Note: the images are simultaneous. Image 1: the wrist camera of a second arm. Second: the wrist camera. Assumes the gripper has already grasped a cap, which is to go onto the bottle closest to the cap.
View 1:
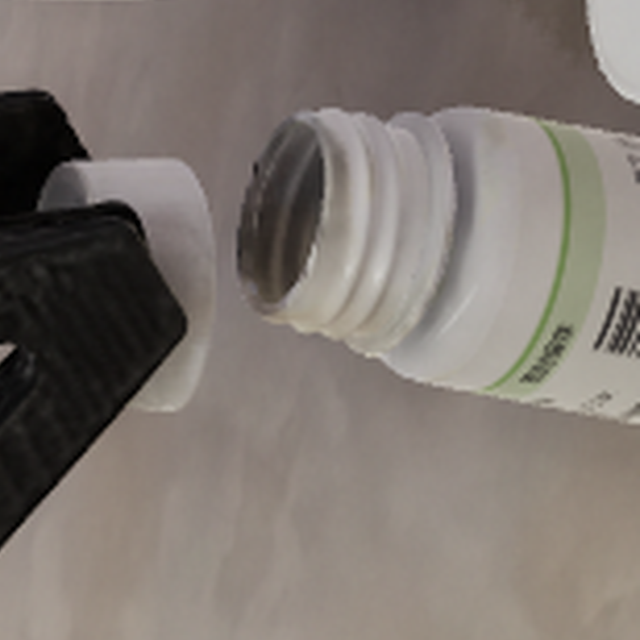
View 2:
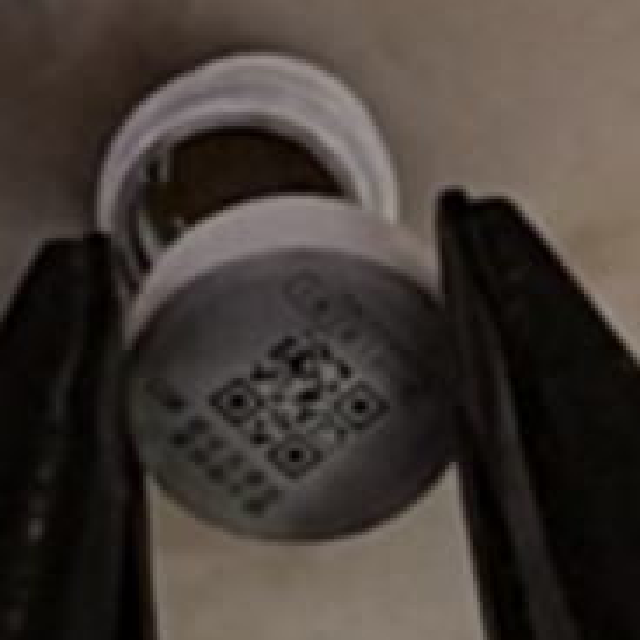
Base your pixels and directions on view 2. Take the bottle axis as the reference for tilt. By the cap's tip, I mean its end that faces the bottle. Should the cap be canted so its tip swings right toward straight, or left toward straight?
Right
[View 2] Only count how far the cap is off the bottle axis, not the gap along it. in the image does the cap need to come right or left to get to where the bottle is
left
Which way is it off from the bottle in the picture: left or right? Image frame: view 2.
Right
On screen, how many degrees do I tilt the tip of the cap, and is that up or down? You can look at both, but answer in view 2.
9°, down
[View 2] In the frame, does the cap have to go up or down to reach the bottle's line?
It has to go up in the frame.
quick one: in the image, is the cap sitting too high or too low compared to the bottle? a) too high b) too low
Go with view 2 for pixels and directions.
b
